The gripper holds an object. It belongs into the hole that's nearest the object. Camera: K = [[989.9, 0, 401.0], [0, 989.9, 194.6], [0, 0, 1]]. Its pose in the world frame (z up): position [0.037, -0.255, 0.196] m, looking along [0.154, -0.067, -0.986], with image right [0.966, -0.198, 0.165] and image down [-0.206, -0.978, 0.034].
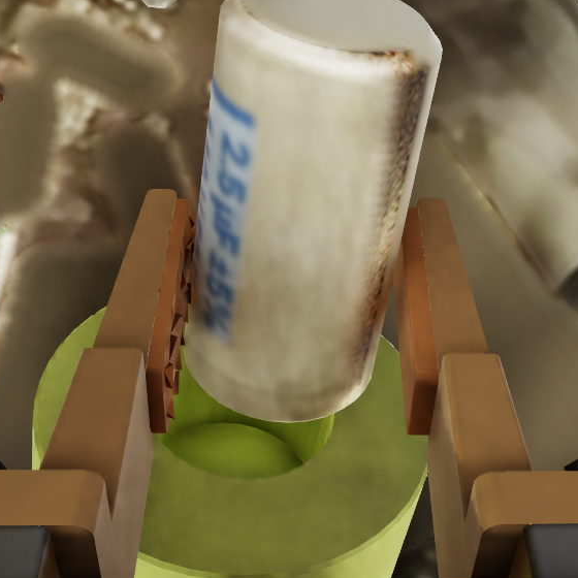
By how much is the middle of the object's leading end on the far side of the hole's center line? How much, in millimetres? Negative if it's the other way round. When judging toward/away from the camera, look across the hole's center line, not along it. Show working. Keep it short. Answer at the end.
Leading end at (278, 358), hole at (242, 403)
Gap along the axis ≈ 17.4 mm
Pushed straight in, it lands at (263, 432)
Its miss has a component of 25.0 px toward the camera
Scale that way ≈ 4.47 px/mm
Offset = 25.0 / 4.47 = 5.6 mm
Answer: -5.6
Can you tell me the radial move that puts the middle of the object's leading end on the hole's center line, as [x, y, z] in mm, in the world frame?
[-2.6, 4.4, -4.9]
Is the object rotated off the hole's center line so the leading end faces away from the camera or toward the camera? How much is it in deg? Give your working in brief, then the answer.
If it were straight, the object would be seen about 46° from end-on
It's seen about 49° from end-on
Its back end leans 49 - 46 = 3° away from the camera, so its leading end points toward the camera
Answer: Toward, 3°
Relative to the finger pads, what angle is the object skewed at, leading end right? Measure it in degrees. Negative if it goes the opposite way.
-7
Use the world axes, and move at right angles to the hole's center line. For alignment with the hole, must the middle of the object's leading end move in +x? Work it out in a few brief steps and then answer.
Move right ≈ -4.4 mm, along [0.92, -0.38, 0.06]
Move away from the camera ≈ 5.6 mm, along [0.26, 0.49, -0.83]
x: -4.4 × 0.92 + 5.6 × 0.26 = -2.6 mm
Answer: No
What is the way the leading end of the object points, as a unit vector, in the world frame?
[-0.30, -0.81, -0.50]
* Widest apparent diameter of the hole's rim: 188 px
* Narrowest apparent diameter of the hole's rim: 139 px
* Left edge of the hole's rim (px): (148, 387)
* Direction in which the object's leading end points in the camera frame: [-0.21, 0.84, 0.50]
